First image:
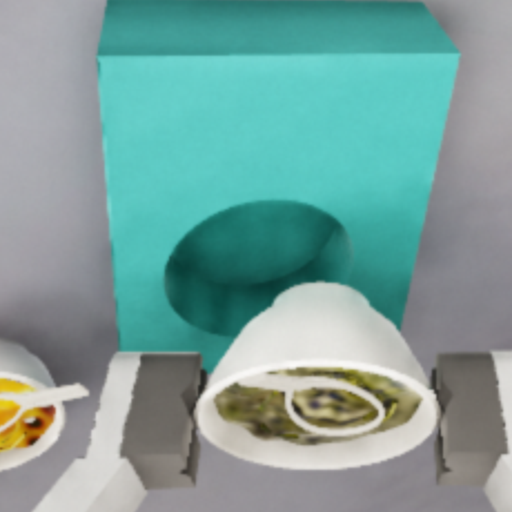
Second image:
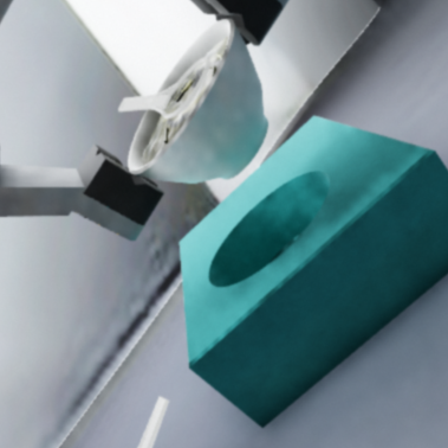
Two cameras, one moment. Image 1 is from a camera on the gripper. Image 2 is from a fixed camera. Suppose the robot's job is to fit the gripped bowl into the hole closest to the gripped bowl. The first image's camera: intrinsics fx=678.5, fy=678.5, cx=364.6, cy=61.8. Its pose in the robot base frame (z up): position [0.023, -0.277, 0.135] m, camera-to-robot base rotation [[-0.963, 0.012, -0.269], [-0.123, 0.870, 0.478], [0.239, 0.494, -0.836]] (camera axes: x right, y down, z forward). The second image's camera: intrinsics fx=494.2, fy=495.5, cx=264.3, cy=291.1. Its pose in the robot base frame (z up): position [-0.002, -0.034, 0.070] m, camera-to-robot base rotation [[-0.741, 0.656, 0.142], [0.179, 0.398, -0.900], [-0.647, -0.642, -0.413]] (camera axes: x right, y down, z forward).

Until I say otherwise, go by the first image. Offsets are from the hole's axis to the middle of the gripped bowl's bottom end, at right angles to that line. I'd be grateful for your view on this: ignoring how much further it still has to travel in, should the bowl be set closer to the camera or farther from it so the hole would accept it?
farther
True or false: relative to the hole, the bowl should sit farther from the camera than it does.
True
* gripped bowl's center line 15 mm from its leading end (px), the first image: [319, 384]
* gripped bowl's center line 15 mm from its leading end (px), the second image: [197, 113]
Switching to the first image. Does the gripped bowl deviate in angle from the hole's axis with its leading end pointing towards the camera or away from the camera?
towards
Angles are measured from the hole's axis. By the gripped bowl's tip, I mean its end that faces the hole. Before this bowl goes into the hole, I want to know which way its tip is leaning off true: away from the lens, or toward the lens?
Toward the lens
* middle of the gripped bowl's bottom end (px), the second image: [243, 147]
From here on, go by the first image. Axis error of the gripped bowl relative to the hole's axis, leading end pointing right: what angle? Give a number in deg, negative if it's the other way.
13
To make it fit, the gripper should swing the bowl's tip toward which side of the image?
Left
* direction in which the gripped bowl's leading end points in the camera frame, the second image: [0.73, 0.42, 0.53]
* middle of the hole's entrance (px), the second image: [265, 227]
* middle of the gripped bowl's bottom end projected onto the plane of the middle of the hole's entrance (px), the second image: [286, 196]
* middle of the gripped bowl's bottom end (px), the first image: [321, 309]
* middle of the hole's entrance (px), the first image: [261, 272]
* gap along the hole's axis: 18.0 mm
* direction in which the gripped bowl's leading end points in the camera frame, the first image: [-0.02, -0.64, 0.77]
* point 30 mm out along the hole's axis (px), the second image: [186, 141]
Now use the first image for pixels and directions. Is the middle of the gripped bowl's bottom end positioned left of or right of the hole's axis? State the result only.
right
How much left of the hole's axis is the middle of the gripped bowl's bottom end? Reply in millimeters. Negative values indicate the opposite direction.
-10.7
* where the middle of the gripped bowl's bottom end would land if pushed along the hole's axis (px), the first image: [306, 245]
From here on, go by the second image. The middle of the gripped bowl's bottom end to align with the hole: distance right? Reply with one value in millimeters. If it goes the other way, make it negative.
-9.6
